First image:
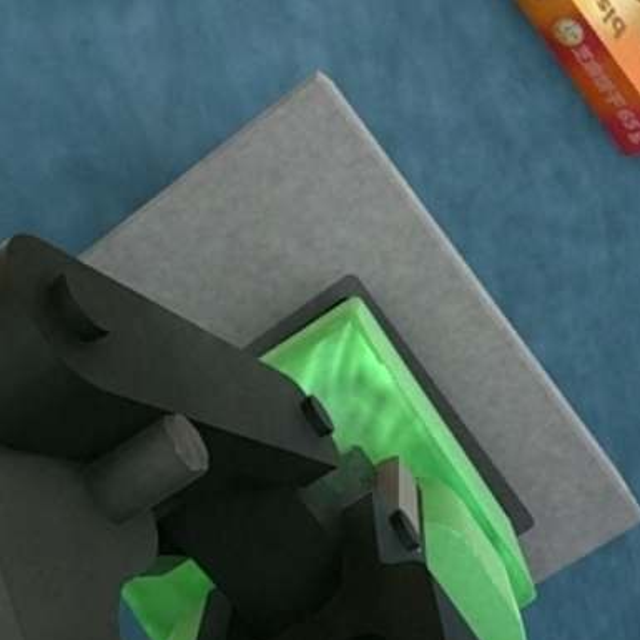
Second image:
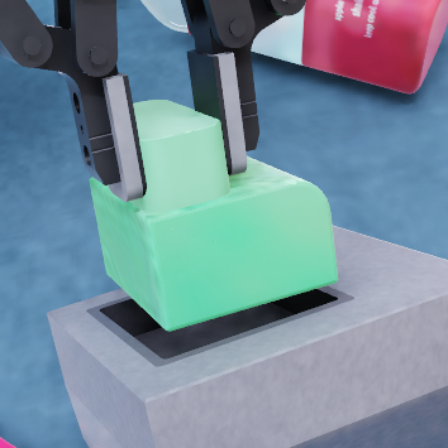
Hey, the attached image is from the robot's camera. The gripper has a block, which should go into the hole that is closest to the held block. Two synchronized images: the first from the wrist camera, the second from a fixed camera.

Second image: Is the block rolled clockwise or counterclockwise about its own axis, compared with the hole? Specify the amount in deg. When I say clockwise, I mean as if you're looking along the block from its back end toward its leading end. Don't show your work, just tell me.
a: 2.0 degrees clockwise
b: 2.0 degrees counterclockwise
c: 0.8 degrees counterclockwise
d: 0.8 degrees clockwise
a
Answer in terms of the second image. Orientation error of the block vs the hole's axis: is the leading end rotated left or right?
Left
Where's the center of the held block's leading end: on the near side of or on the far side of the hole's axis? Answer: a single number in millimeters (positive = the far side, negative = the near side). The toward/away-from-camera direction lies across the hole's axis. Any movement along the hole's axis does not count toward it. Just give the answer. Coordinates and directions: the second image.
-2.6
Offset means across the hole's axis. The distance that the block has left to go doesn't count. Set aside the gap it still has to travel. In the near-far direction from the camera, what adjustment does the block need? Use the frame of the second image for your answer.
Move it farther from the camera.
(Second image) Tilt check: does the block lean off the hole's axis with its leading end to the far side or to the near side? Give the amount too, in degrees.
Far side, 3.4 degrees
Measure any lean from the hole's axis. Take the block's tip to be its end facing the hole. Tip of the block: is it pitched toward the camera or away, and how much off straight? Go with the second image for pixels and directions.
Away, 3.4°
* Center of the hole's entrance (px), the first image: (310, 485)
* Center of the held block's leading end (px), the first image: (311, 485)
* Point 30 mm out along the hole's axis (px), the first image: (289, 542)
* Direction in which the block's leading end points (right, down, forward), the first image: [0.13, -0.06, 0.99]
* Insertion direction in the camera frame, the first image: [0.17, -0.12, 0.98]
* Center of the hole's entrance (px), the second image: (211, 304)
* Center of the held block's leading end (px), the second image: (216, 279)
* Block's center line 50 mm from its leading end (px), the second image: (194, 136)
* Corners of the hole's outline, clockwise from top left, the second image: (97, 309), (249, 260), (340, 298), (163, 360)
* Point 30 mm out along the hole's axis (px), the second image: (194, 222)
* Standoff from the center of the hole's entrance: 9.5 mm
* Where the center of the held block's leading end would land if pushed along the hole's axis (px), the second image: (221, 304)
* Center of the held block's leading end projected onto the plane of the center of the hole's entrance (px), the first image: (317, 470)
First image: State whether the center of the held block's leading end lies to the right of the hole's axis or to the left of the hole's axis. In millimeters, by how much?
Right, 0.2 mm
